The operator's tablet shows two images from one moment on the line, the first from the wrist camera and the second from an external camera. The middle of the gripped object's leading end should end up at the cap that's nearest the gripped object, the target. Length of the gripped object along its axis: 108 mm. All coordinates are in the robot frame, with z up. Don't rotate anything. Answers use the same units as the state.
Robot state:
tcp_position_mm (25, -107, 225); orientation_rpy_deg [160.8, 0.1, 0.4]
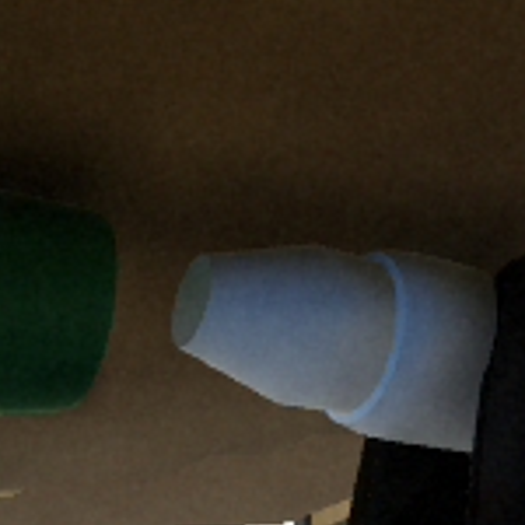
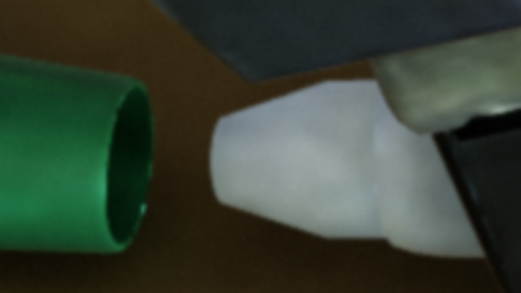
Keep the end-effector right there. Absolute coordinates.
(25, -107, 225)
